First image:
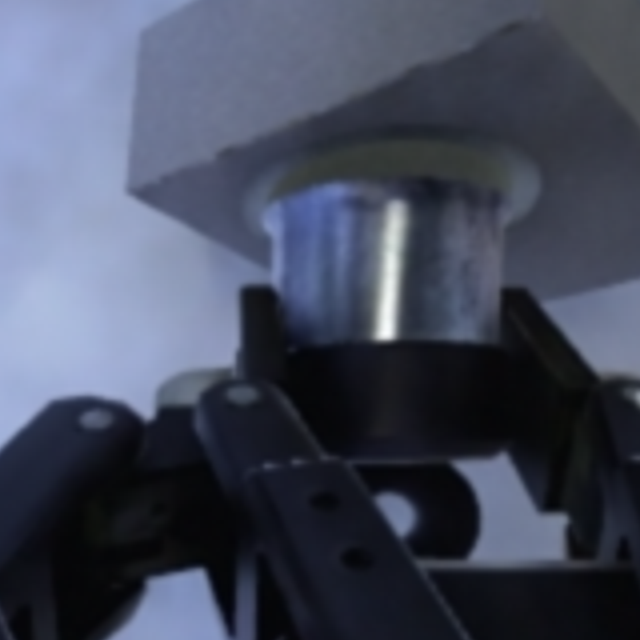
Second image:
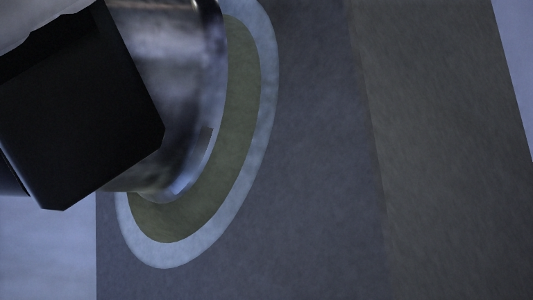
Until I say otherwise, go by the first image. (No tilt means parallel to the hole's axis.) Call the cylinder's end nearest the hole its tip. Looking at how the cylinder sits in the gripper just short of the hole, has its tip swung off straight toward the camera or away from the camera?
Its tip has swung 11.3° toward the camera.

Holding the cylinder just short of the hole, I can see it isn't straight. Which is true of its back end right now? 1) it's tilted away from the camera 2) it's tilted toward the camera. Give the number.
1

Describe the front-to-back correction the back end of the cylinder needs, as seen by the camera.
Leaning toward the camera

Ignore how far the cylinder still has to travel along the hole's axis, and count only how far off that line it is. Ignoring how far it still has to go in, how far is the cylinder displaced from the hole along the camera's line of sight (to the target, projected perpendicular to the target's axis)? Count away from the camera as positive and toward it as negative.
-6.1 mm

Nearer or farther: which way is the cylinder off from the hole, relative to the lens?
Nearer

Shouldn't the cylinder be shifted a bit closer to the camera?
No
